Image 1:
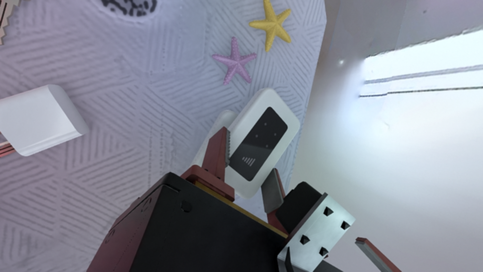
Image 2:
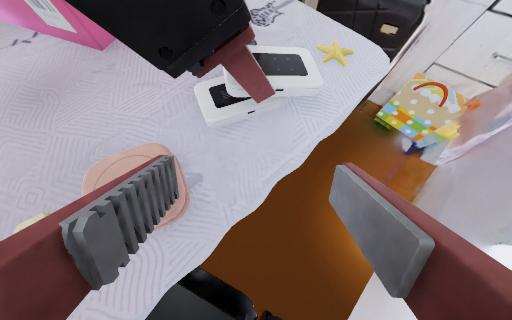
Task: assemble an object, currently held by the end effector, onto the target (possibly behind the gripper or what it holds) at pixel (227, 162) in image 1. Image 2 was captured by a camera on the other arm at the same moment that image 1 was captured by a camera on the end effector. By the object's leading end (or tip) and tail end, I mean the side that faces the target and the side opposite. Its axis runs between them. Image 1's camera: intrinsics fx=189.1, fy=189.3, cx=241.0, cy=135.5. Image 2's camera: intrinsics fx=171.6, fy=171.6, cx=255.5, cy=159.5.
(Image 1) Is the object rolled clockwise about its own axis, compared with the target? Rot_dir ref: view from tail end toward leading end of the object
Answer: yes
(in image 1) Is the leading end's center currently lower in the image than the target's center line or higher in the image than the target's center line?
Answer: higher
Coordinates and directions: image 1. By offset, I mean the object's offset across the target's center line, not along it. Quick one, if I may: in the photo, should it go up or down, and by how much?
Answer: Down, 22.6 mm
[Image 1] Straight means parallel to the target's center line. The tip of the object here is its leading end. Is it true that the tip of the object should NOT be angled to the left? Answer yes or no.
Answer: yes
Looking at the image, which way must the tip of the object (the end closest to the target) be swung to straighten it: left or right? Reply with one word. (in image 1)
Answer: right
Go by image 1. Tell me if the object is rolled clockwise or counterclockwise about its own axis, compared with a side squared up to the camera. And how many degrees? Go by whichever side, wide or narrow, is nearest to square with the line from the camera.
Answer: clockwise, 27°
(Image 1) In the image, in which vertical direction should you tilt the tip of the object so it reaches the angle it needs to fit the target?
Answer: Up
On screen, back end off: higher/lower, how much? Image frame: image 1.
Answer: Higher, 6°
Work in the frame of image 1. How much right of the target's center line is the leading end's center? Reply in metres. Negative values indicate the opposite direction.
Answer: 0.0220
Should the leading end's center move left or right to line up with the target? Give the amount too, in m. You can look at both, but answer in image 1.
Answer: left, 0.0220 m
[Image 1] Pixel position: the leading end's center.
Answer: x=252, y=141
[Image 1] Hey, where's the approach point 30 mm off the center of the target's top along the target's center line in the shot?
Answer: x=237, y=173
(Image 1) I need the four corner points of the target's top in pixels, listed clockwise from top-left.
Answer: x=227, y=107, x=270, y=134, x=227, y=211, x=178, y=193
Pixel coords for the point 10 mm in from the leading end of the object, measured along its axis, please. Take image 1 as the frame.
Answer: x=257, y=143
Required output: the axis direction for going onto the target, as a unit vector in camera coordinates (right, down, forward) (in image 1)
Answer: [-0.36, -0.19, 0.91]
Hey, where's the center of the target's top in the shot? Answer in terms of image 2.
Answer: x=241, y=89
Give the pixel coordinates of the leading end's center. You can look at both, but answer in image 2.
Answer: x=270, y=76
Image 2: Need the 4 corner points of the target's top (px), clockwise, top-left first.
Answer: x=191, y=83, x=269, y=62, x=291, y=95, x=206, y=122
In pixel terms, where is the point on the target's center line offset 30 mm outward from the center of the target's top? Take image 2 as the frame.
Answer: x=239, y=64
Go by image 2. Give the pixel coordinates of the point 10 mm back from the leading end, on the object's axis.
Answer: x=272, y=67
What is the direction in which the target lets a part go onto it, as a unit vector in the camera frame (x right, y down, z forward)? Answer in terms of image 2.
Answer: [-0.01, 0.41, 0.91]
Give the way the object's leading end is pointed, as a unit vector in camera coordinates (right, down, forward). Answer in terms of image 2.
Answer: [-0.16, 0.42, 0.90]
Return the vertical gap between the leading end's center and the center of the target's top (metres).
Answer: 0.0124 m
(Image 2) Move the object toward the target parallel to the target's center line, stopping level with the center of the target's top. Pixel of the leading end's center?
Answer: x=269, y=85
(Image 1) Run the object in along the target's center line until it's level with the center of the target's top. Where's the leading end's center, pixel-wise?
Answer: x=247, y=139
